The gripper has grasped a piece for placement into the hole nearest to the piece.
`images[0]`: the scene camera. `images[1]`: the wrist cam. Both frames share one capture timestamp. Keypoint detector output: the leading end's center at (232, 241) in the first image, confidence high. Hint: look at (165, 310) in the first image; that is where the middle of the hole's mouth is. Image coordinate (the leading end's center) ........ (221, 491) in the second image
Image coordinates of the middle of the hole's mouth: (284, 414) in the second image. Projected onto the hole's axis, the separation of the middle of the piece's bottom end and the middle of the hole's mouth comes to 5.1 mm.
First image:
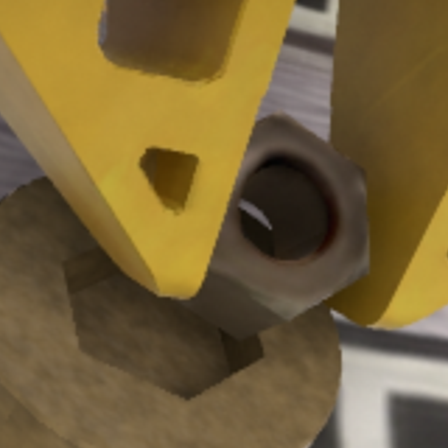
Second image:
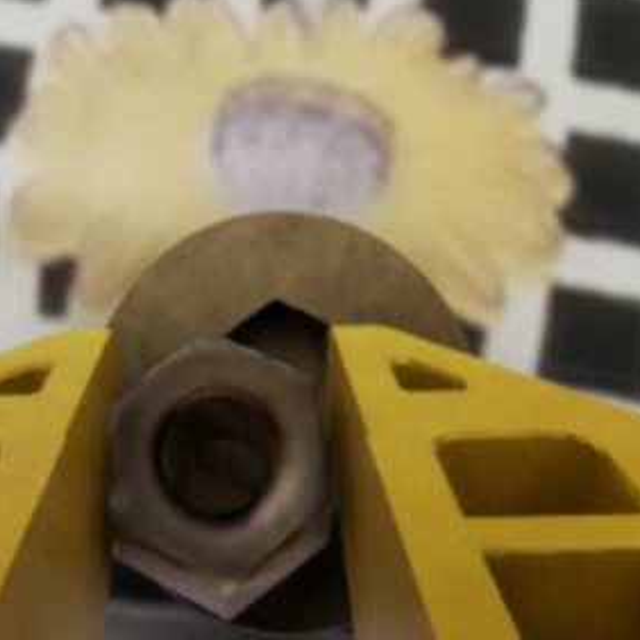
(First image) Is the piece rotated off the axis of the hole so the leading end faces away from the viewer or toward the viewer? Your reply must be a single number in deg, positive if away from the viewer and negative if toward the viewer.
23
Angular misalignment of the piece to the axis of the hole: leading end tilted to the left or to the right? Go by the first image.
Left
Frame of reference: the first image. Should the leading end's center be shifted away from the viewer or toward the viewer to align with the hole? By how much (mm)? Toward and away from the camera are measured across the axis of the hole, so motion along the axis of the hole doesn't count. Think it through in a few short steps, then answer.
Leading end at (232, 241), hole at (165, 310)
Gap along the axis ≈ 5.1 mm
Pushed straight in, it lands at (215, 272)
Its miss has a component of 57.0 px away from the viewer
Scale that way ≈ 6.86 px/mm
Offset = 57.0 / 6.86 = 8.3 mm
So: Toward, 8.3 mm
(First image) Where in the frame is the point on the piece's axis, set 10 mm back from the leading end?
(275, 218)
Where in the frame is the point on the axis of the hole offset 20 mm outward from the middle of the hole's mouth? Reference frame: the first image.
(237, 177)
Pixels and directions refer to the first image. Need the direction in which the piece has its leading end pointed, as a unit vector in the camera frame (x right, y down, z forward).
[-0.53, 0.17, 0.83]
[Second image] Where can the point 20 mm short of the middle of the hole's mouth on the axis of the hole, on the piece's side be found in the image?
(298, 457)
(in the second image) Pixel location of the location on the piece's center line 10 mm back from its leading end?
(218, 460)
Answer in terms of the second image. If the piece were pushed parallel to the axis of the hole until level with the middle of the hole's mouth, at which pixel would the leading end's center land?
(221, 479)
